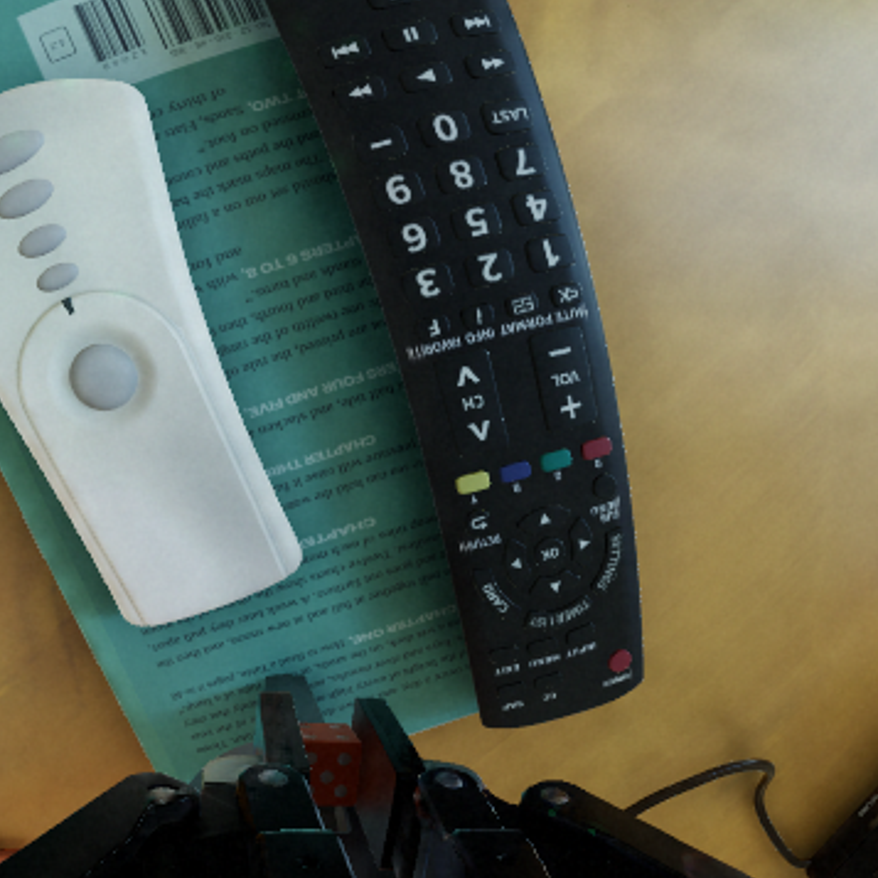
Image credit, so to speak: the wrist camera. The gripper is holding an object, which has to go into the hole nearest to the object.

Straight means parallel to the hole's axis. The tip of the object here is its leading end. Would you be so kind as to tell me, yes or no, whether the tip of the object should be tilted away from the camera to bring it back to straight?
Yes
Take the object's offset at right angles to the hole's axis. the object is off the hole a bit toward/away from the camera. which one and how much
away, 1.8 mm
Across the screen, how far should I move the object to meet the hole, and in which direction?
2.0 mm to the left
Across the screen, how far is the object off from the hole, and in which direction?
2.0 mm to the right
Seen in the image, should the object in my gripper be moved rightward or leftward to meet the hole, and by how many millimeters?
Leftward, 2.0 mm
